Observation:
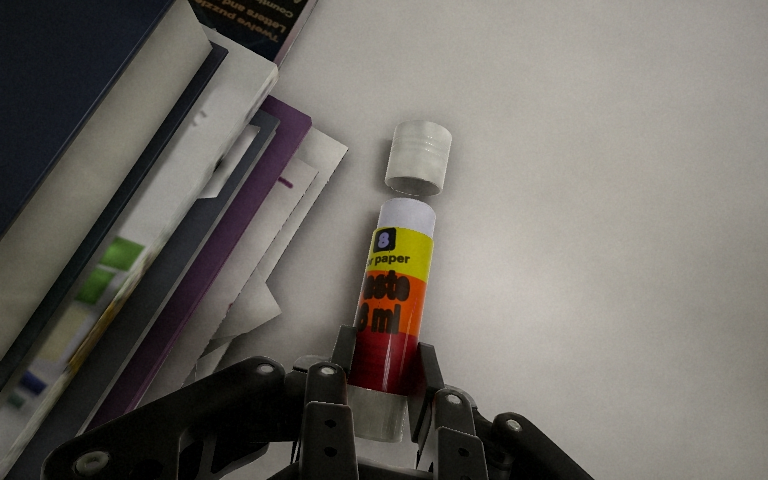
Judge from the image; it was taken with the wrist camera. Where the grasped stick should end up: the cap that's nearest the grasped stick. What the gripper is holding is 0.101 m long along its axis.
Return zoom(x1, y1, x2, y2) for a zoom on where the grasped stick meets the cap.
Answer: zoom(320, 50, 680, 410)
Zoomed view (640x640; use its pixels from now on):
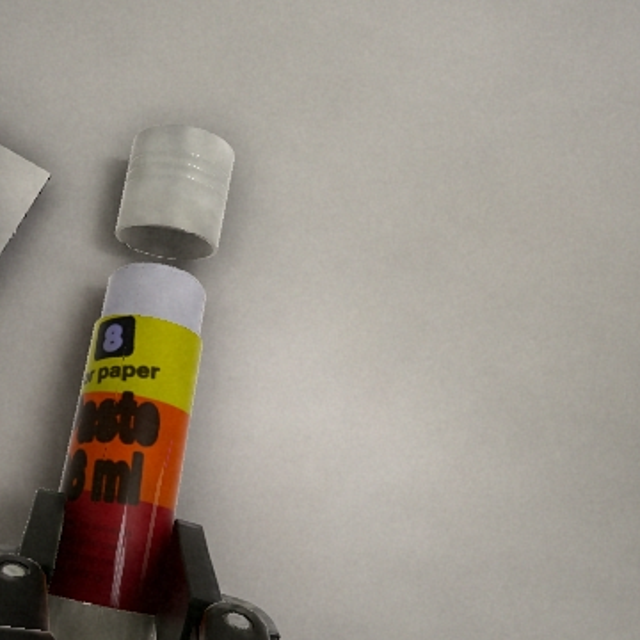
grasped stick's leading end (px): (158, 281)
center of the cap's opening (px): (165, 243)
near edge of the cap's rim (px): (168, 227)
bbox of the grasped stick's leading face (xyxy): [114, 261, 202, 299]
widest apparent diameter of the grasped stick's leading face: 89 px
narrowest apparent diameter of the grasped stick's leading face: 35 px
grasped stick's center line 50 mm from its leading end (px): (124, 461)
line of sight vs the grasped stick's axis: 67°
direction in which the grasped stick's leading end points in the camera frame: [0.19, -0.93, 0.31]
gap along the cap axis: 11.8 mm
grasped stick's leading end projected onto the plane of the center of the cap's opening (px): (166, 240)
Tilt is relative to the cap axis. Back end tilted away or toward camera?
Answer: toward
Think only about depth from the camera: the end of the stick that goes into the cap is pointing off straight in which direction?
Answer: Away from the camera
